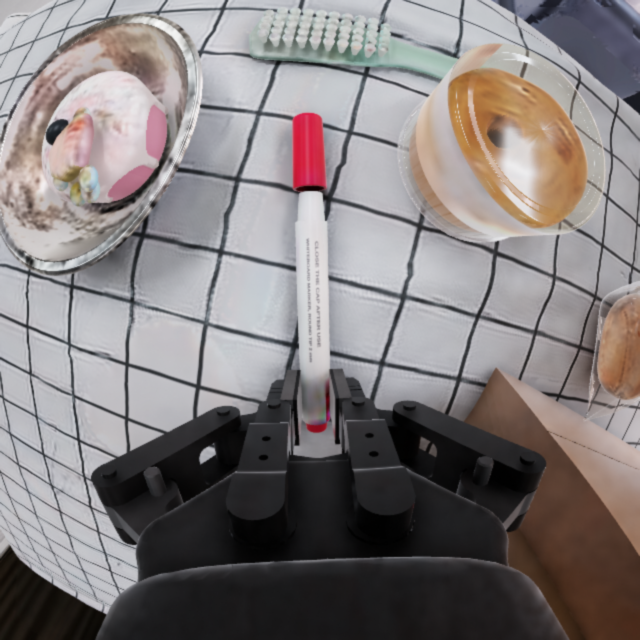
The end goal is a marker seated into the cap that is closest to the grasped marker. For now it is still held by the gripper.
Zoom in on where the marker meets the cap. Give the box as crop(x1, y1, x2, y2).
crop(210, 140, 350, 280)
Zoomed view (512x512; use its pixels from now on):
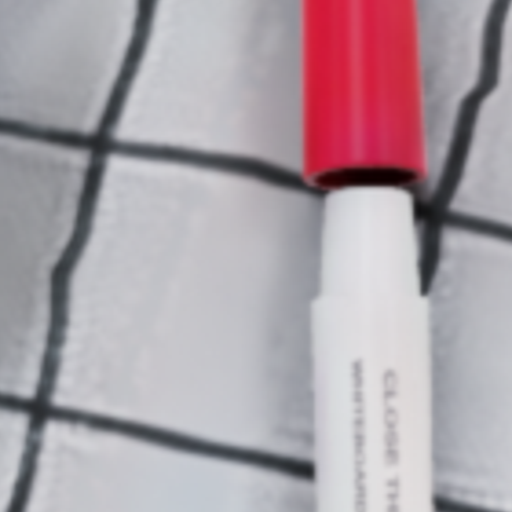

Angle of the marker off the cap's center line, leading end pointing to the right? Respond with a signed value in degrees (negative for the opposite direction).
1

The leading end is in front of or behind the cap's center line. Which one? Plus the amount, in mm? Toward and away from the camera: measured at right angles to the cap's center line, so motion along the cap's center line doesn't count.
Behind, 1.6 mm
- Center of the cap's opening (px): (365, 178)
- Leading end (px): (368, 195)
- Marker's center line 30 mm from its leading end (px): (372, 422)
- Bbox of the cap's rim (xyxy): [313, 166, 417, 189]
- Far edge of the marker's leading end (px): (368, 204)
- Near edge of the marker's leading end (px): (367, 185)
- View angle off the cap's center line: 77°
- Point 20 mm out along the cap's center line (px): (371, 330)
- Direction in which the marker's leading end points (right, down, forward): [-0.02, -0.98, -0.18]
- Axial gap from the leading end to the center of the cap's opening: 1.9 mm
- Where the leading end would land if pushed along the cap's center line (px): (367, 180)
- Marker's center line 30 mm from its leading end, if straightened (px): (376, 422)
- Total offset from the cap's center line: 1.6 mm
